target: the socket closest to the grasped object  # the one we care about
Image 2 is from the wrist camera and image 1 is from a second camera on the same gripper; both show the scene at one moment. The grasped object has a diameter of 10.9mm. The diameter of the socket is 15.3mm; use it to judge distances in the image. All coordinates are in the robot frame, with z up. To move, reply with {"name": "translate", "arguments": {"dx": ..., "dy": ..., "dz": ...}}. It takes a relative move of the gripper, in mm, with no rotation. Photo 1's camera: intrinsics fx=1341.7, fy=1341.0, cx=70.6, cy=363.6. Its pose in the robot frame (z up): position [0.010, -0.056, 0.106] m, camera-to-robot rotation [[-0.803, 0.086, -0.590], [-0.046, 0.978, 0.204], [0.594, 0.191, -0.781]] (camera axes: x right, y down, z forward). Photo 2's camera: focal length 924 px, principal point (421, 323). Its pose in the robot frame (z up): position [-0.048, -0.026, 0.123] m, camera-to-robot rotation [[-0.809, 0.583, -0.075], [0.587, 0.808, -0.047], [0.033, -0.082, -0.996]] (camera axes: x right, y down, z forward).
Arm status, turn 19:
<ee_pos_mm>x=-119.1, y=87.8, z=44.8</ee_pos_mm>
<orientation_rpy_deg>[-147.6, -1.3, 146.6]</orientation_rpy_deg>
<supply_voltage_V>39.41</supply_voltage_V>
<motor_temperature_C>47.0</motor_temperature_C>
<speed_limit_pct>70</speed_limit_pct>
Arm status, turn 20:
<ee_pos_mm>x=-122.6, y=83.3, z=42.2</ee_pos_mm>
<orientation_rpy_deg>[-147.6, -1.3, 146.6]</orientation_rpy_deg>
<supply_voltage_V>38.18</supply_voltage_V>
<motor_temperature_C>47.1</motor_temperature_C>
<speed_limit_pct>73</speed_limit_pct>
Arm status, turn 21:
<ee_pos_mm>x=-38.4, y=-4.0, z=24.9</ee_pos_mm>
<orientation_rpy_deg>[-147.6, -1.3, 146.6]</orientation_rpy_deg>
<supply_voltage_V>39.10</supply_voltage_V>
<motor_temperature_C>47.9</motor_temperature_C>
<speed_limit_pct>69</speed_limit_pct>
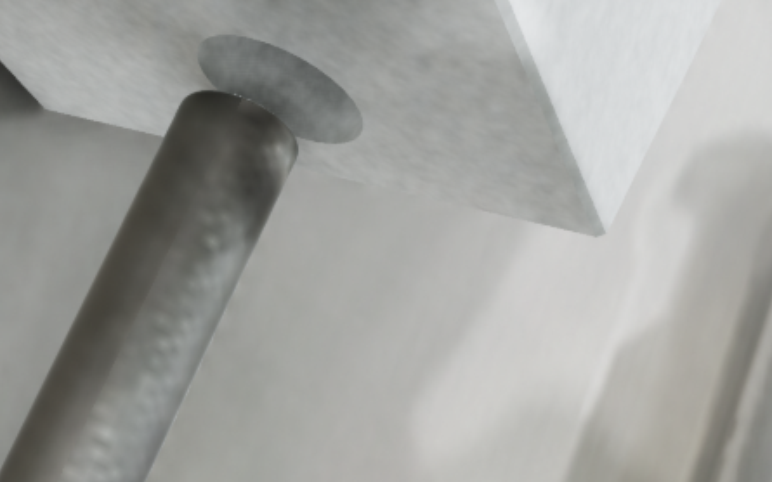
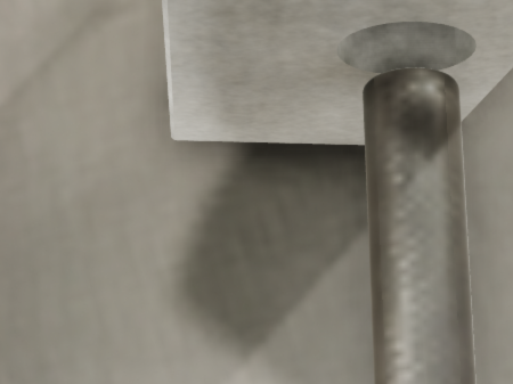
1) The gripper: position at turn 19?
x=-119.1, y=87.8, z=44.8

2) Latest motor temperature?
47.9 C

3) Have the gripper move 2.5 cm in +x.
{"name": "translate", "arguments": {"dx": 25.0, "dy": 0.0, "dz": 0.0}}
